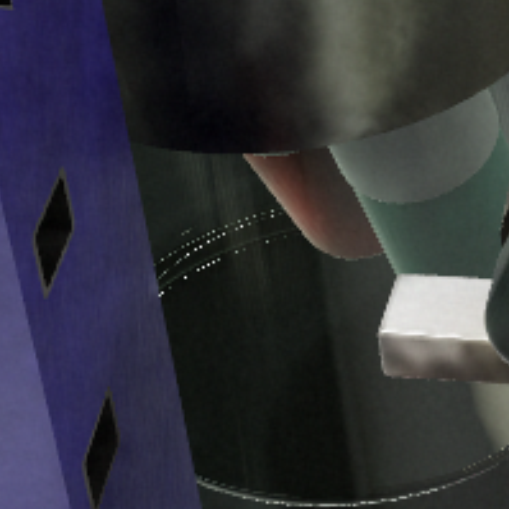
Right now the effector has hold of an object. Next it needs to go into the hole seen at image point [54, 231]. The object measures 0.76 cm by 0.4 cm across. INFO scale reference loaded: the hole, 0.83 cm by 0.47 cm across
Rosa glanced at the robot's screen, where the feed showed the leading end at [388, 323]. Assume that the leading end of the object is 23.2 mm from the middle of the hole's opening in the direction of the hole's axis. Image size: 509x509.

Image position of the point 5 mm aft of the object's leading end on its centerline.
[458, 328]
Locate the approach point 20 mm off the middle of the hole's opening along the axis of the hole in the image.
[325, 227]
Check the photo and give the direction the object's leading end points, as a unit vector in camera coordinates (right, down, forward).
[-0.92, 0.02, 0.40]
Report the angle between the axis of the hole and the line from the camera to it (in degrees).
73°
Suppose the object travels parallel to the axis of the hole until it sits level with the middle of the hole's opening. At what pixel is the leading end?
[81, 323]
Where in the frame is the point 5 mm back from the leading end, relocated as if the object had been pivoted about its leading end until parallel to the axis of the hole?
[459, 323]
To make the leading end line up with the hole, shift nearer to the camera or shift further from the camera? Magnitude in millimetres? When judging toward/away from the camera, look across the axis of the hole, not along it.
Nearer, 6.5 mm
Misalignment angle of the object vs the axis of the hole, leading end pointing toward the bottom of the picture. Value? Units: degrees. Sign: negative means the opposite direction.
-4
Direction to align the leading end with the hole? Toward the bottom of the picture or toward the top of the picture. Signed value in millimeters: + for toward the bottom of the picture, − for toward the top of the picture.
-6.8
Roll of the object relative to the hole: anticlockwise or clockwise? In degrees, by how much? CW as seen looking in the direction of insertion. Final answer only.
0°
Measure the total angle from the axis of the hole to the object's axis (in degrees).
5°
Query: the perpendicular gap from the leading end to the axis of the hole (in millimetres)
9.4 mm
